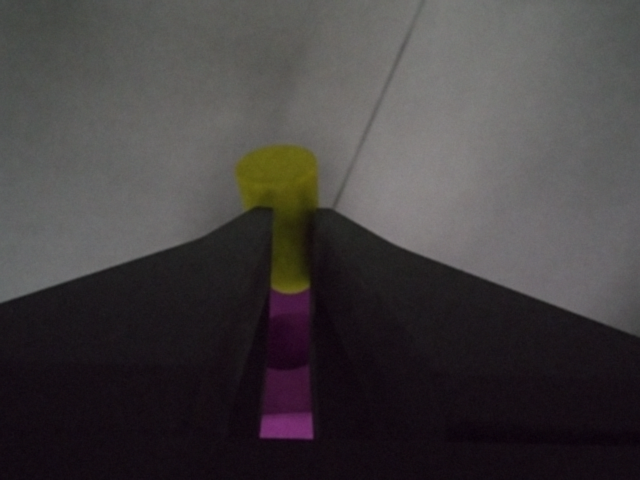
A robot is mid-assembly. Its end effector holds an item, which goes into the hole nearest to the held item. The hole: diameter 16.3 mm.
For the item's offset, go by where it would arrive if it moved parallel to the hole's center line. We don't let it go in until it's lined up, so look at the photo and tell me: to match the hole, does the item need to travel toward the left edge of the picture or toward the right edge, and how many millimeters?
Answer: Toward the left edge, 2.5 mm

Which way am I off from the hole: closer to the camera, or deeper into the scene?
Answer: Closer to the camera.

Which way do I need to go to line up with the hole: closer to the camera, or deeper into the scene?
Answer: Deeper into the scene.

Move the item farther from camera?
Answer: Yes
